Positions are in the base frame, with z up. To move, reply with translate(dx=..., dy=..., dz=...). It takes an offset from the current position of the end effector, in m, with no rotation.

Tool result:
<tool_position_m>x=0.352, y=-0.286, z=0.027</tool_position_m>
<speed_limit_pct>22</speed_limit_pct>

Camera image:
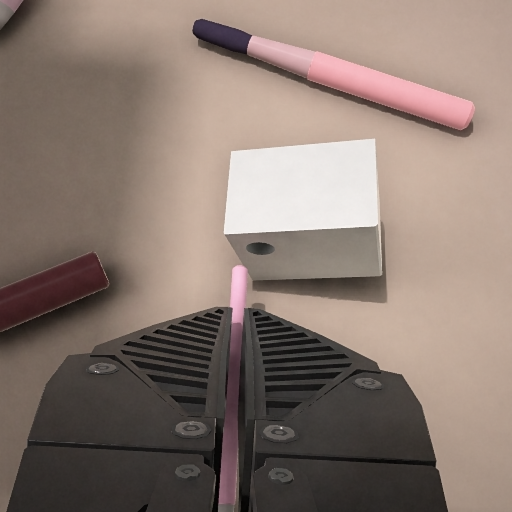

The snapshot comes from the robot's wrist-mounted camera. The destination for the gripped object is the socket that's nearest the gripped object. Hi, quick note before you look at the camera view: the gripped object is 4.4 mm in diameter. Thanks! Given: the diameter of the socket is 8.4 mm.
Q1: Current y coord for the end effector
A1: -0.286
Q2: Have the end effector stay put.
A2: translate(dx=0.000, dy=0.000, dz=0.000)
